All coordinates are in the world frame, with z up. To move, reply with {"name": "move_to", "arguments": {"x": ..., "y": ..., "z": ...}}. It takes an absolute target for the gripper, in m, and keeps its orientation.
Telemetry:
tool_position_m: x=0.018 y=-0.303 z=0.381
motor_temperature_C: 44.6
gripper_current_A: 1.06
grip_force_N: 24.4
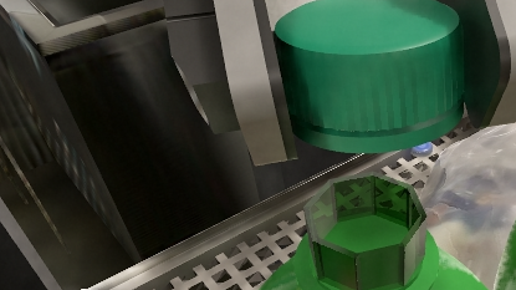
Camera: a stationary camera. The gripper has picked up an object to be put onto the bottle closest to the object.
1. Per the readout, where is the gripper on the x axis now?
0.018
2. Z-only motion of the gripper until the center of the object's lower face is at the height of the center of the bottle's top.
{"name": "move_to", "arguments": {"x": 0.018, "y": -0.303, "z": 0.354}}
